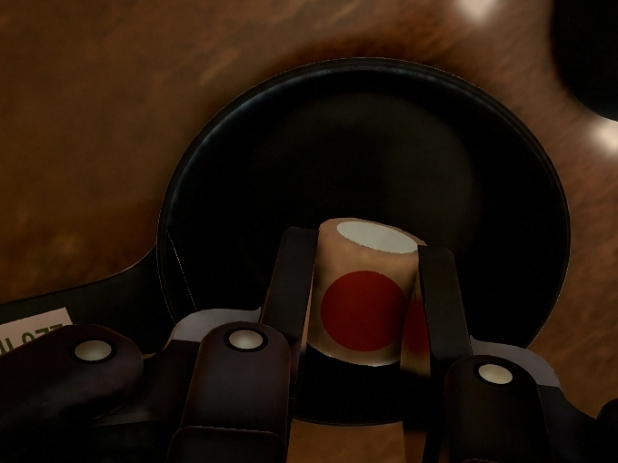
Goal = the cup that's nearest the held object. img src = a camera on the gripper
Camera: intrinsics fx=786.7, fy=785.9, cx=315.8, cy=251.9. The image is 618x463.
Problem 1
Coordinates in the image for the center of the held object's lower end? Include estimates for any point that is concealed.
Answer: (363, 269)

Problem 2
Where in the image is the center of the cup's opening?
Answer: (361, 255)

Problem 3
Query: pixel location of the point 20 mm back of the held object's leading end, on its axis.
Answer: (364, 308)

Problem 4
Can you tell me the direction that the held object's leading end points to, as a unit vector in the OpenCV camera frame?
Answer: [0.04, -0.31, 0.95]

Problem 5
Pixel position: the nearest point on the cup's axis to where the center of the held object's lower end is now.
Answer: (362, 273)

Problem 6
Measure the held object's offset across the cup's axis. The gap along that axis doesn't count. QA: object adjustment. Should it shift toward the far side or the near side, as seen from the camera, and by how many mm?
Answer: Far side, 1 mm

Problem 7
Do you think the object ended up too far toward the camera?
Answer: Yes

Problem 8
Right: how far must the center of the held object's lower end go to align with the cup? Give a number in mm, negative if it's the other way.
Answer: 0

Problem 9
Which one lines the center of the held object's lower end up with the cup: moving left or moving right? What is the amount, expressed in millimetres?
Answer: 0 mm
